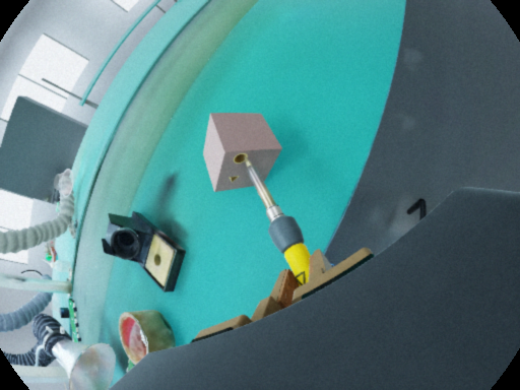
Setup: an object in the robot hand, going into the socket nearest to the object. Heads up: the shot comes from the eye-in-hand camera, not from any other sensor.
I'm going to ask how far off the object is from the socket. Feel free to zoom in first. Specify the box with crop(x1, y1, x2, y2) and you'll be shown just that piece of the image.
crop(200, 100, 310, 210)
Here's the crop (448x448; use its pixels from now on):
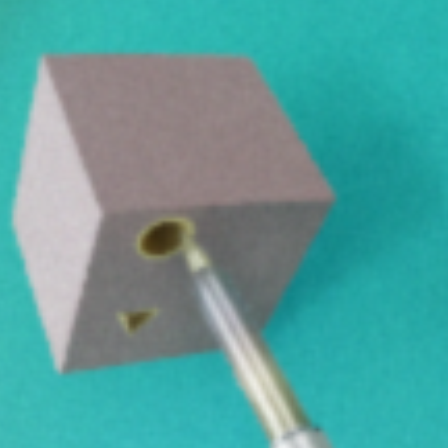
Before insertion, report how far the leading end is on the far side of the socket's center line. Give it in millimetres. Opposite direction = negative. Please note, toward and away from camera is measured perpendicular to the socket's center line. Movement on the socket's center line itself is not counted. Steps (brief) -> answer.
Leading end at [181, 230], socket at [165, 238]
Gap along the axis ≈ 1.1 mm
Pushed straight in, it lands at [179, 226]
Its miss has a component of 5.0 px closer to the camera
Scale that way ≈ 2.86 px/mm
Offset = 5.0 / 2.86 = 1.7 mm
=> -1.7
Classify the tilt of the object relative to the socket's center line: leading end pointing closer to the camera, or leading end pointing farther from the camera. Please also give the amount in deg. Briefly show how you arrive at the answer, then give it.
If it were straight, the object would be seen about 53° from end-on
It's seen about 46° from end-on
Its back end leans 53 - 46 = 7° closer to the camera, so its leading end points farther from the camera
=> 7° farther
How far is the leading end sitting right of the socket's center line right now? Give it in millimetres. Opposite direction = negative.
3.7
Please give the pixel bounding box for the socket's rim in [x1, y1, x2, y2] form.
[140, 220, 189, 255]
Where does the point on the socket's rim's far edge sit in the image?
[171, 252]
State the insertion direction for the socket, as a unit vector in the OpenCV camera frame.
[-0.36, -0.83, 0.43]
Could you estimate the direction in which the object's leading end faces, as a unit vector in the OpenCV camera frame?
[-0.39, -0.75, 0.54]
